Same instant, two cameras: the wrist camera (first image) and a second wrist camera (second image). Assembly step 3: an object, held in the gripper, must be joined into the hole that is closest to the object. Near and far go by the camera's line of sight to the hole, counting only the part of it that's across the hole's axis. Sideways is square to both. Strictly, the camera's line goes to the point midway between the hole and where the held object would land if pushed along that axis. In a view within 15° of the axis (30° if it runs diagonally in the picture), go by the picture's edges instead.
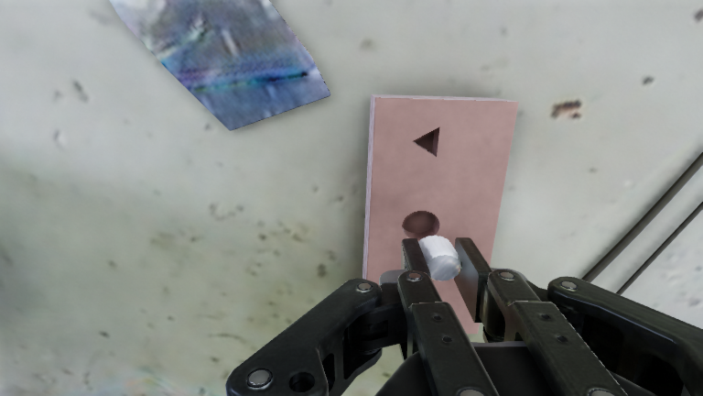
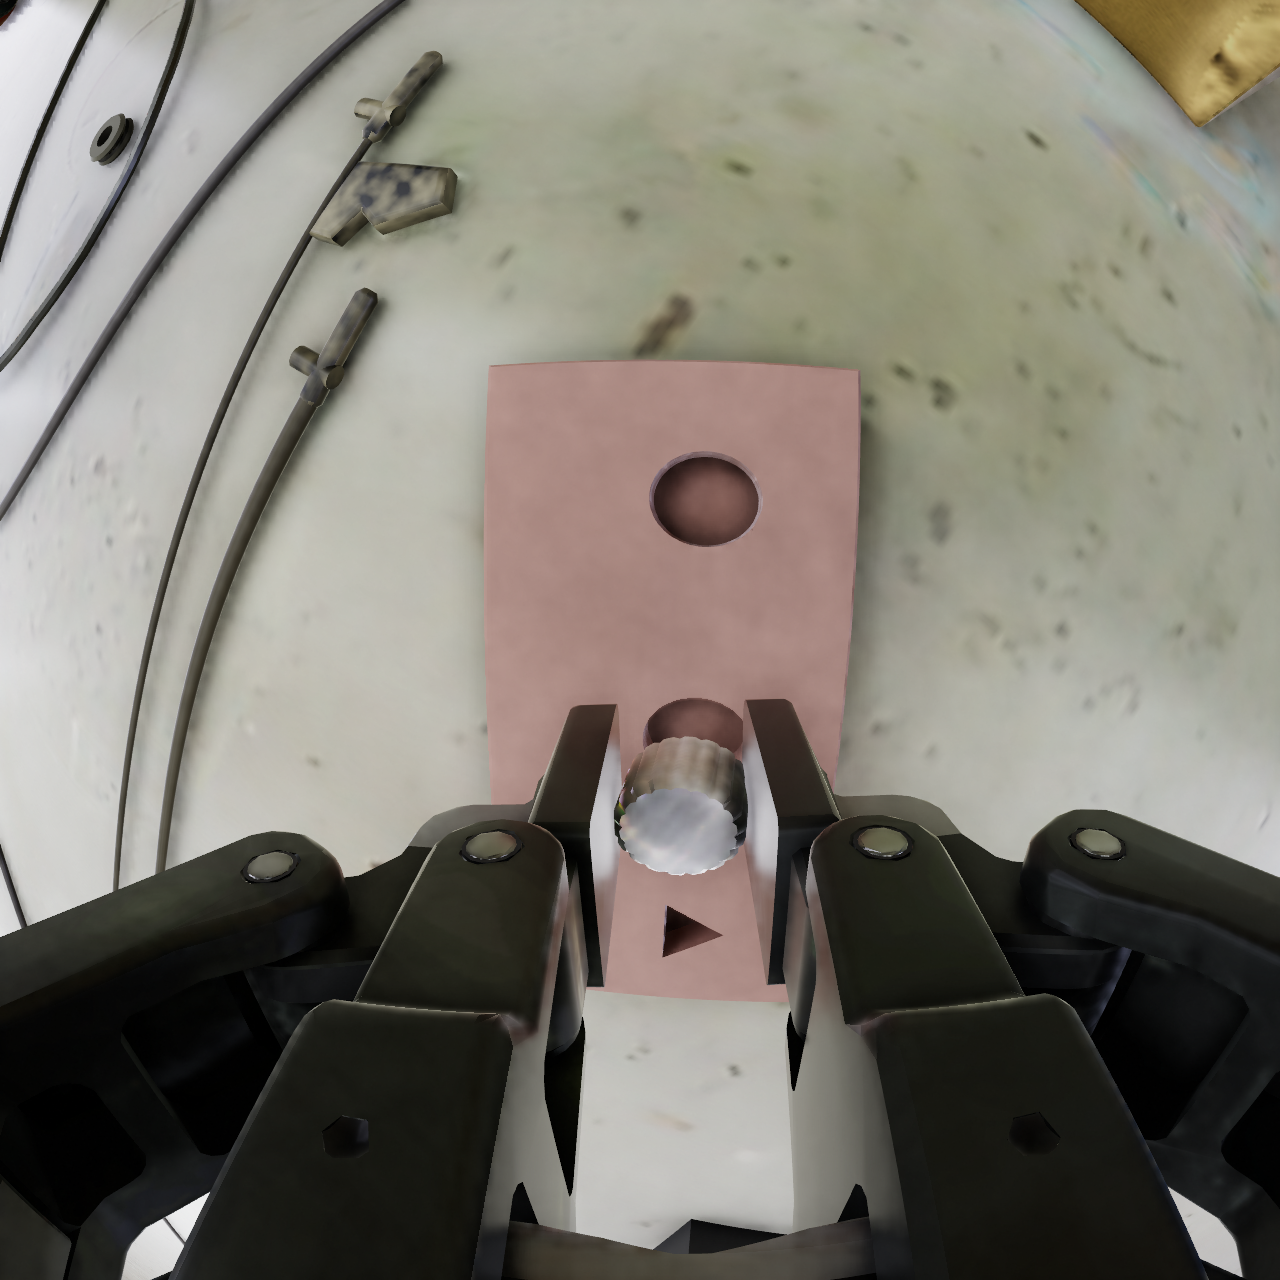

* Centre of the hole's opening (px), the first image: (420, 226)
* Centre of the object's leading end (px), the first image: (433, 250)
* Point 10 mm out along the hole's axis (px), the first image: (425, 233)
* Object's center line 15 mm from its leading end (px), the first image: (442, 266)
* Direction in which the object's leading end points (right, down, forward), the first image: [-0.05, -0.33, 0.94]
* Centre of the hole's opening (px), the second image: (695, 741)
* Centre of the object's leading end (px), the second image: (687, 784)
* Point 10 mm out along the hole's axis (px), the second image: (694, 760)
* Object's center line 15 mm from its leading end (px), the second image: (680, 830)
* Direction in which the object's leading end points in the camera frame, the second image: [0.13, -0.18, 0.97]
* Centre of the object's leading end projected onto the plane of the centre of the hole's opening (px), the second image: (692, 732)
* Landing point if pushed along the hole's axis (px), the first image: (421, 229)
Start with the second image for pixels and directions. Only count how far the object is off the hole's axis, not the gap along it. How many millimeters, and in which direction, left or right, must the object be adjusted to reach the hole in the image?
0.7 mm, right
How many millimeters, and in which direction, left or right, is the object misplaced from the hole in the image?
0.7 mm, left
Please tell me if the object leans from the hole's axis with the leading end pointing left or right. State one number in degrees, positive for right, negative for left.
1.3
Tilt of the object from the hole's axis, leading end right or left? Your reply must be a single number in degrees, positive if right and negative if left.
1.3
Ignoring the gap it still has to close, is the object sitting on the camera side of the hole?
Yes
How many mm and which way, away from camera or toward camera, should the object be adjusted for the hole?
1.8 mm away from the camera.
